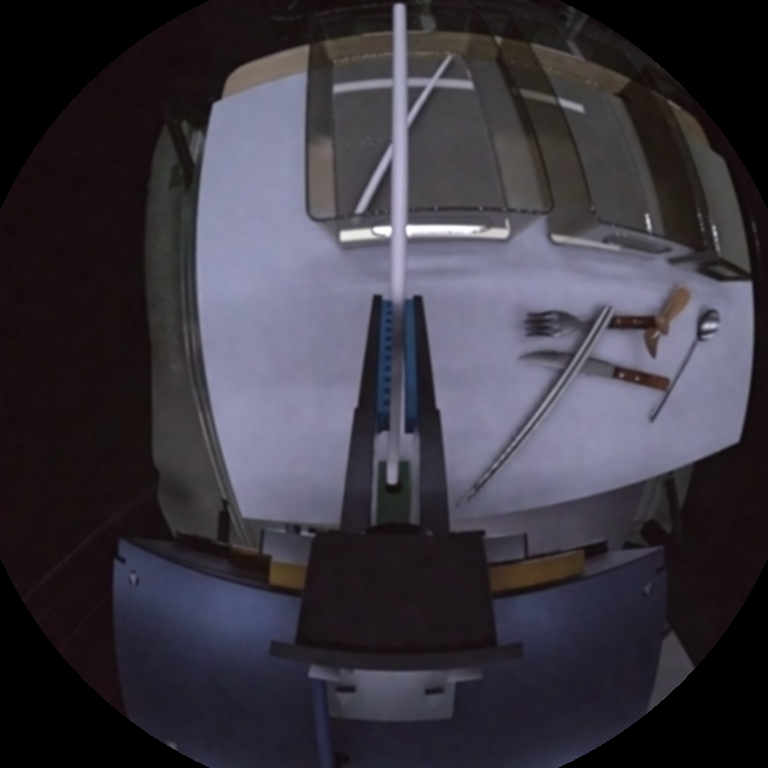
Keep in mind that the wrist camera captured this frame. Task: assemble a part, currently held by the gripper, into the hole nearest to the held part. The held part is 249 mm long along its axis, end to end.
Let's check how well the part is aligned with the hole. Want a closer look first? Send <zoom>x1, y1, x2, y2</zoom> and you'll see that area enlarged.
<zoom>340, 430, 440, 530</zoom>
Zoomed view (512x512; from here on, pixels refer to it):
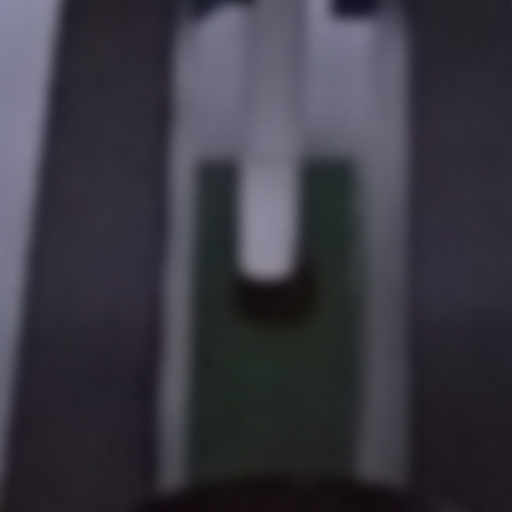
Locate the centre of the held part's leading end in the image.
(266, 258)
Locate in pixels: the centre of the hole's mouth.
(275, 289)
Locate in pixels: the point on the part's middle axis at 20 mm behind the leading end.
(270, 170)
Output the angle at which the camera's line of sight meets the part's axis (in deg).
33
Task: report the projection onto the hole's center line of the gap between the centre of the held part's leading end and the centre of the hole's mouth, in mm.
15.0
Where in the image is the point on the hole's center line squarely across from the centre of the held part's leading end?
(269, 228)
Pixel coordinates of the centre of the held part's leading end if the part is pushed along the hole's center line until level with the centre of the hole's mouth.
(273, 319)
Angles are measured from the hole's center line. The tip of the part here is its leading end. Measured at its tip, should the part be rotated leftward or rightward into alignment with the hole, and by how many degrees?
Rightward, 4°
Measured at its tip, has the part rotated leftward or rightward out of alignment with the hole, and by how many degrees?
Leftward, 4°
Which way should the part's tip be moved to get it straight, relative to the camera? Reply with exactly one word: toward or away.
toward
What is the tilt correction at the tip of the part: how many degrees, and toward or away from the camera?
3° toward the camera
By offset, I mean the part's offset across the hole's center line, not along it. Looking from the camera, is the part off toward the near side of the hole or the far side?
Near side
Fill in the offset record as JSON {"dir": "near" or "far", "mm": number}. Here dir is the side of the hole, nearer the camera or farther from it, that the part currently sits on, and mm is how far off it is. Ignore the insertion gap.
{"dir": "near", "mm": 5.0}
